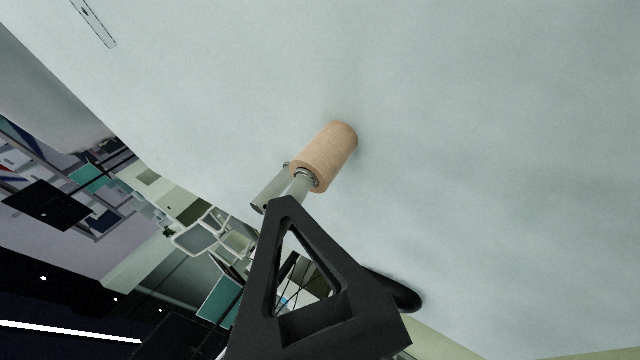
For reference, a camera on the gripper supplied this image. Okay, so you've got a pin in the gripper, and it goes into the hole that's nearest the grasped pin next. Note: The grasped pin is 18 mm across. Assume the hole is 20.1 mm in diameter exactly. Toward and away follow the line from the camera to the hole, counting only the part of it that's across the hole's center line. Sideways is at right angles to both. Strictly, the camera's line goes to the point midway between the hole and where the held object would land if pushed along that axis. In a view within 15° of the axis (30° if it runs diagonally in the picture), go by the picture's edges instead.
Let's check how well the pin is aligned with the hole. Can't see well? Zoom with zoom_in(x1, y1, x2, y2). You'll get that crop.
zoom_in(250, 120, 350, 220)
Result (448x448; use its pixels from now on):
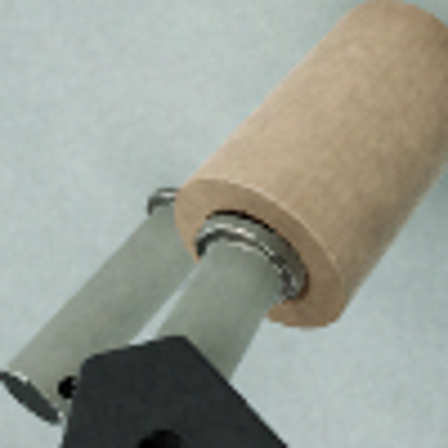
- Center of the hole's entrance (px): [256, 258]
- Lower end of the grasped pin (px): [253, 253]
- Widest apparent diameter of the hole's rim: 126 px
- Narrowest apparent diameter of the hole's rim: 63 px
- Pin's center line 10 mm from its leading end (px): [224, 303]
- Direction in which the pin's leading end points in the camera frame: [0.40, -0.76, 0.51]
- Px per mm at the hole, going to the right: 6.3
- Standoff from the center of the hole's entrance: 1.4 mm
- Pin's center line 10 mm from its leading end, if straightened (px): [216, 298]
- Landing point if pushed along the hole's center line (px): [258, 247]
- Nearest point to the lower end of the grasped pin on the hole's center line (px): [251, 264]
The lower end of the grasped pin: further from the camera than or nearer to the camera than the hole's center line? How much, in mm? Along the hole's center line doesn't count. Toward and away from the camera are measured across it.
2.9 mm nearer
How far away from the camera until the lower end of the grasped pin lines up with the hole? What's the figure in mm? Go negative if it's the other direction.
2.9
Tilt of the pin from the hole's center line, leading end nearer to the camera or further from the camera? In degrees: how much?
0°
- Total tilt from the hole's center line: 8°
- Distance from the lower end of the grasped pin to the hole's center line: 3.0 mm
